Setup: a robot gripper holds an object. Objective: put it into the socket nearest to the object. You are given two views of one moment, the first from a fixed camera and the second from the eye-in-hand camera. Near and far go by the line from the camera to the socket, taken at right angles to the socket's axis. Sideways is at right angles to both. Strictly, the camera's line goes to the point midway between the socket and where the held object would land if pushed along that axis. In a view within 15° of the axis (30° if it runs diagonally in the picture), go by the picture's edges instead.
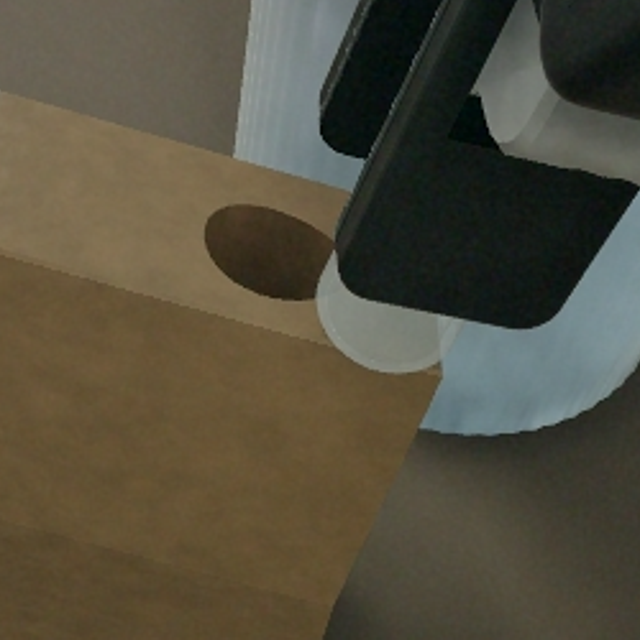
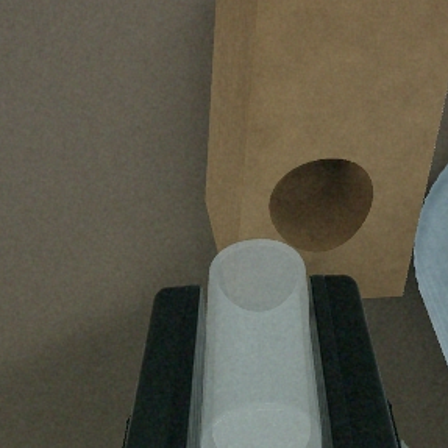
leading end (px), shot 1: (383, 316)
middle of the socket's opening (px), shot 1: (275, 251)
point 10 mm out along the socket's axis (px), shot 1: (302, 181)
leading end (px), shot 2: (257, 277)
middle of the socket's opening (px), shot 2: (322, 205)
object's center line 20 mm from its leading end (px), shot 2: (260, 364)
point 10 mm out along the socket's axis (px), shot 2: (340, 238)
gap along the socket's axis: 2.6 mm
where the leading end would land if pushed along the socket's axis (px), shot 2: (254, 268)
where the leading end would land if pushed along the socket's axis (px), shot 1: (375, 334)

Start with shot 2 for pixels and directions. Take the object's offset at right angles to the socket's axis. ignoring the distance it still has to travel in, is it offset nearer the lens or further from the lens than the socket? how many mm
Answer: further from the lens, 6.2 mm

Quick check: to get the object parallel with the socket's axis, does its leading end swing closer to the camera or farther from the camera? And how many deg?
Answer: 4 deg closer

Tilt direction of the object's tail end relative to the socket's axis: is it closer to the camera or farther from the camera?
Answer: closer

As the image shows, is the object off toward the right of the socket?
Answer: No

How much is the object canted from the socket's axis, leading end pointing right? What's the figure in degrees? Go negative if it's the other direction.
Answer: 9

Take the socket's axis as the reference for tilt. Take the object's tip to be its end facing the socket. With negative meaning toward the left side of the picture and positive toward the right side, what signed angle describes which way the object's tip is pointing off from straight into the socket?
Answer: +9°
